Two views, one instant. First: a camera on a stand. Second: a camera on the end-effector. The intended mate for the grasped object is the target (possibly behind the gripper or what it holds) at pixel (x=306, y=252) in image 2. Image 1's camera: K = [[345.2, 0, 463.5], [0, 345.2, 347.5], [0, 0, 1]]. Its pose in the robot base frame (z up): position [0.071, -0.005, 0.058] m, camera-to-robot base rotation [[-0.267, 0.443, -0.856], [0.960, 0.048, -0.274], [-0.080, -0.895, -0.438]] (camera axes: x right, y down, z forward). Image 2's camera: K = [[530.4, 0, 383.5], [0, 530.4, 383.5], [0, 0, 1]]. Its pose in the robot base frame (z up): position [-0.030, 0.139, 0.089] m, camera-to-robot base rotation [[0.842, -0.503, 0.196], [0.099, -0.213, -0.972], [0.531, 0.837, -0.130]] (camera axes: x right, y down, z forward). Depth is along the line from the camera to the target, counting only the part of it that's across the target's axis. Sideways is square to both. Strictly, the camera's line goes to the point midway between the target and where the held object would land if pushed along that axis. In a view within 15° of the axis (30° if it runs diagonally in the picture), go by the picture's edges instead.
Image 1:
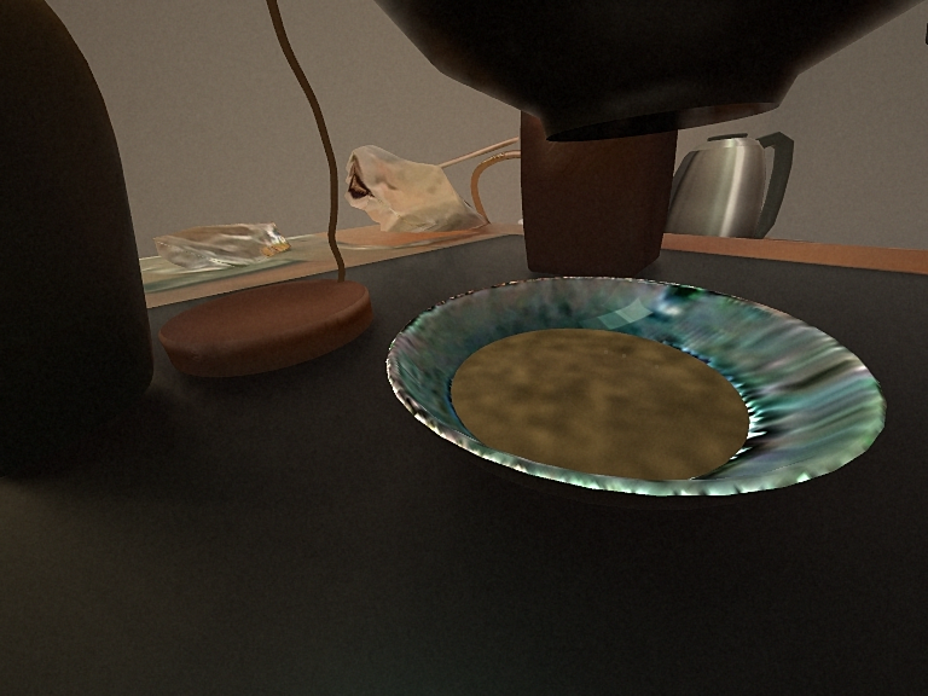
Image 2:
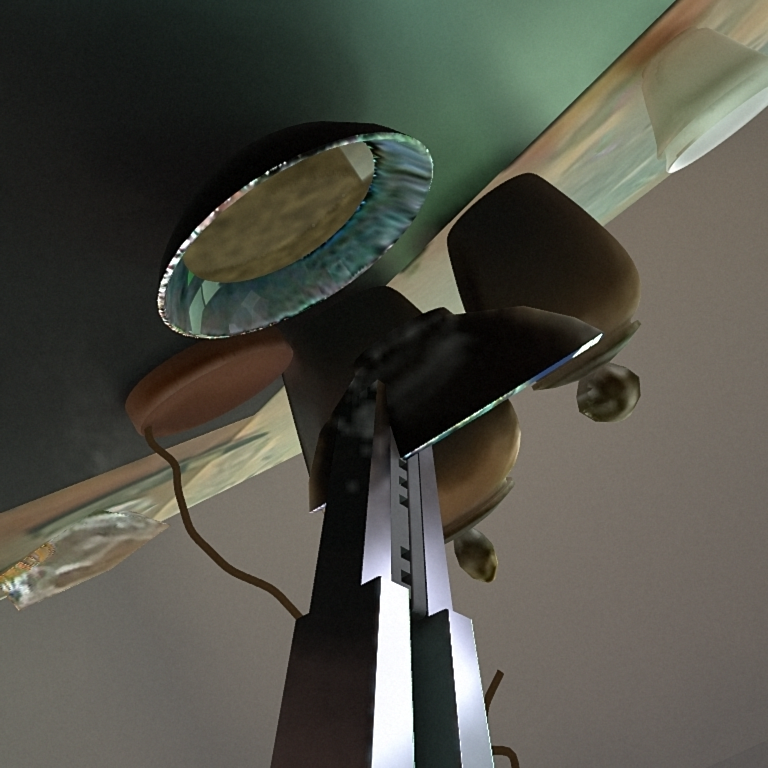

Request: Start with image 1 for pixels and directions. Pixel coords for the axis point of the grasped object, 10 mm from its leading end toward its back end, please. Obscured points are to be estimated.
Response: (658, 38)
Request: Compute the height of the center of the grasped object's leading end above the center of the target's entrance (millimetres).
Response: 35.6
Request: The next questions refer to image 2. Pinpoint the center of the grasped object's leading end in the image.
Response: (399, 338)
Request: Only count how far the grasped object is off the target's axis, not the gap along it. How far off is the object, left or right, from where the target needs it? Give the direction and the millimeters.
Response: 8.9 mm right
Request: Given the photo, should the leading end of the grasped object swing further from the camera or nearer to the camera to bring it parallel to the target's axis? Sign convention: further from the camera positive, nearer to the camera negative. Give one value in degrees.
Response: 0
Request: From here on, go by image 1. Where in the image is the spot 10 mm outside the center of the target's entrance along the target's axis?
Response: (590, 284)
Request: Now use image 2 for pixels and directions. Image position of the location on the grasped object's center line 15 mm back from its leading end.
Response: (429, 386)
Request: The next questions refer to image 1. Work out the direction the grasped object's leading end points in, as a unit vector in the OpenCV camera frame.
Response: [0.09, 0.90, 0.42]
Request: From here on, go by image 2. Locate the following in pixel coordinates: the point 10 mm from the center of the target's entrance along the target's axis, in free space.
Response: (324, 281)
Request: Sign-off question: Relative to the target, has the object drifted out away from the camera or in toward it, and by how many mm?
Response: In toward the camera, 3.5 mm
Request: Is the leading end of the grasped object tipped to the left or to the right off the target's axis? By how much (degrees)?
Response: 1° right
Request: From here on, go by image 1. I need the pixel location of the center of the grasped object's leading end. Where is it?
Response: (648, 126)
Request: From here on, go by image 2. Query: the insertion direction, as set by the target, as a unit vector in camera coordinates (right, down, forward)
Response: [-0.53, -0.84, 0.13]
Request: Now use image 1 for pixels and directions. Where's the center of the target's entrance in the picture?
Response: (587, 330)
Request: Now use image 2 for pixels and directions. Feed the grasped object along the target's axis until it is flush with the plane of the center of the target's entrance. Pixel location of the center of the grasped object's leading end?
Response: (330, 230)
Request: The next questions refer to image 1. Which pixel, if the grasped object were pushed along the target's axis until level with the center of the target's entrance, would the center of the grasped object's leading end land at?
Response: (619, 347)
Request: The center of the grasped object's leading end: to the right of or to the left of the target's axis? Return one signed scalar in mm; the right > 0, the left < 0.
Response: +6.4
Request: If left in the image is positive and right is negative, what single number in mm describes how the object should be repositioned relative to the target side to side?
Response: +6.4 mm
